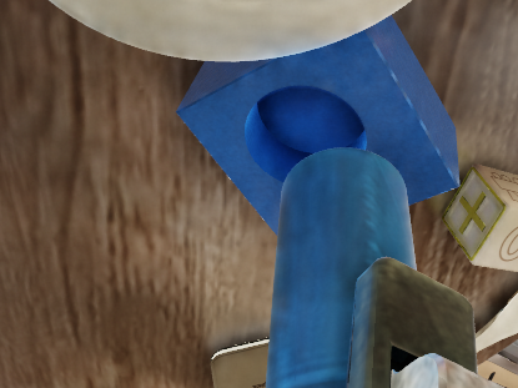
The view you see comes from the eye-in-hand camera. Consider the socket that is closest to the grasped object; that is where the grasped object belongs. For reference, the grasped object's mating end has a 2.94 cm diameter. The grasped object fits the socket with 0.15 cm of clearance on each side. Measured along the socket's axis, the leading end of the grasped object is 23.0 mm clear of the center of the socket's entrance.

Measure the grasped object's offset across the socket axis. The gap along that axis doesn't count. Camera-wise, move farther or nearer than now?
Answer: Farther
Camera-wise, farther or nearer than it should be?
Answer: Nearer
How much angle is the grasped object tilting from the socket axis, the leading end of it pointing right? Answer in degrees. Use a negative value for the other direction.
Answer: -6
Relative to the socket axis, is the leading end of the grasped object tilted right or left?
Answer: left
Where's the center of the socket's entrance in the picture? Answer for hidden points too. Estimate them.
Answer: (304, 139)
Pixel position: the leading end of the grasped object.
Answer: (343, 196)
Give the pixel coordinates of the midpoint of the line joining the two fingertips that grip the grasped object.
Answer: (367, 330)
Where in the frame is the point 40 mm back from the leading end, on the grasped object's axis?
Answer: (346, 332)
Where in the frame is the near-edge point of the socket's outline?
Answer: (314, 86)
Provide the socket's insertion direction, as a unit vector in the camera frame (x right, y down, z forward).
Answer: [0.12, -0.67, 0.73]
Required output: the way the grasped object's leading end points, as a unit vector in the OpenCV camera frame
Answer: [0.01, -0.69, 0.72]
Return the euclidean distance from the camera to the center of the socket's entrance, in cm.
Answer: 17.4 cm
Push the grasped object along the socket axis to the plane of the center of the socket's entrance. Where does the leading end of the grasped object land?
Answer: (352, 141)
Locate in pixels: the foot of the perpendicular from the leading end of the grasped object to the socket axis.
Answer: (291, 193)
